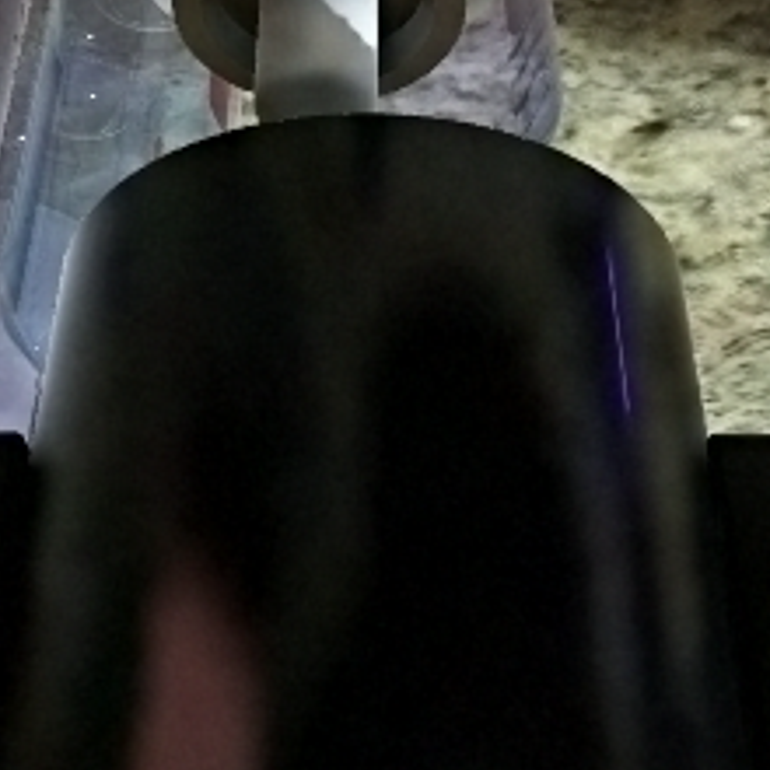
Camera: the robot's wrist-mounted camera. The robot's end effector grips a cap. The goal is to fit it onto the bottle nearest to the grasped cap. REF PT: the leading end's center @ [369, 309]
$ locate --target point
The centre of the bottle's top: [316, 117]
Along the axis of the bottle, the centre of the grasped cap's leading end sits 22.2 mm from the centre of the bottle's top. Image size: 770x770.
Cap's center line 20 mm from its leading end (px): [367, 539]
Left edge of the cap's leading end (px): [63, 302]
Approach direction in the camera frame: [0.02, -0.72, 0.69]
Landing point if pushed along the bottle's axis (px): [368, 106]
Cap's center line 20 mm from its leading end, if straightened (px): [370, 540]
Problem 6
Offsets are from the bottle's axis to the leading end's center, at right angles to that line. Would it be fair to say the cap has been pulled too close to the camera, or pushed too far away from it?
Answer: pulled
